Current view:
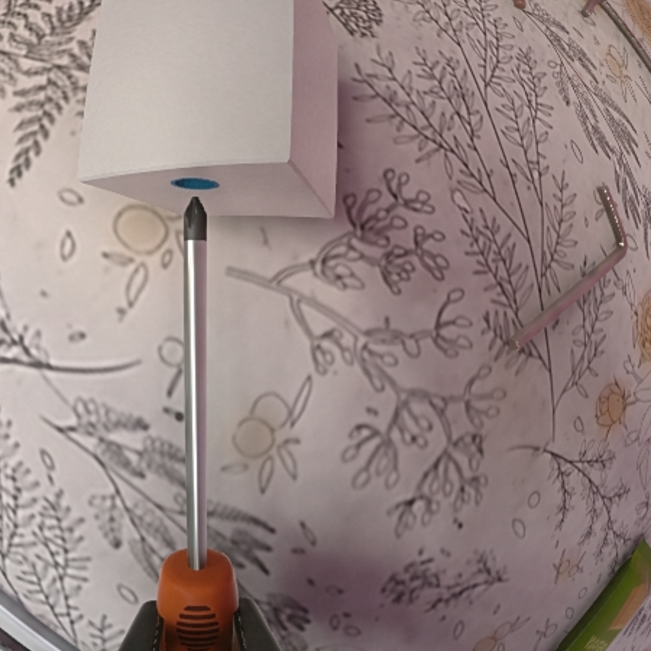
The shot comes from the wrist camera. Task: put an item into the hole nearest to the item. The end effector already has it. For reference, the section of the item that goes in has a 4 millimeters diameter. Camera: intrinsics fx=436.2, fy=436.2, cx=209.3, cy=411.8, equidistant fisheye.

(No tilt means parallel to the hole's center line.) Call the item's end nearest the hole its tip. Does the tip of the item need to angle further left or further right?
Further right
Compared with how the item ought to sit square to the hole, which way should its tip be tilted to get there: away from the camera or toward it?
Away from the camera
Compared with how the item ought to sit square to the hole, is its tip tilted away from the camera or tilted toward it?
Toward it
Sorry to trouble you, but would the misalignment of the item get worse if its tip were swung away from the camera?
No
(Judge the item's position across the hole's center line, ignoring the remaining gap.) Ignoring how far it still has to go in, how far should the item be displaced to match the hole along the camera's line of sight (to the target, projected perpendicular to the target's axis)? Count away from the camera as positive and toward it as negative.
-3 mm
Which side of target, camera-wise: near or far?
Far.
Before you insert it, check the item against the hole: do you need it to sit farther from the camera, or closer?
Closer
